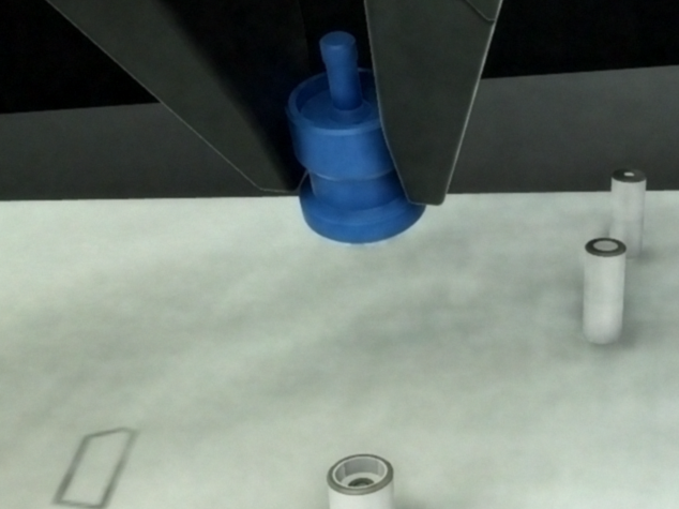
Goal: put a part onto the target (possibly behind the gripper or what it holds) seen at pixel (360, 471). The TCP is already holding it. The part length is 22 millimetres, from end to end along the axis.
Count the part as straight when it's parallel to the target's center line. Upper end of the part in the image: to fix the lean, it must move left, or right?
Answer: right

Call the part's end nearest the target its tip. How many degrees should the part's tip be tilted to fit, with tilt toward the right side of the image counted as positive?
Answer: -5°

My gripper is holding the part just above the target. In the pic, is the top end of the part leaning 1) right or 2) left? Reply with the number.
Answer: 2

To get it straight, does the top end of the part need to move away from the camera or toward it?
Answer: Away

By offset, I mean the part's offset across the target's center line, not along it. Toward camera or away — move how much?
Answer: 5.2 mm toward the camera.

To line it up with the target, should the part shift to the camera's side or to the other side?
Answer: the camera's side

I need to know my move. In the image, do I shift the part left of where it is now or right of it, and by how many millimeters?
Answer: Left of it, 3.1 mm
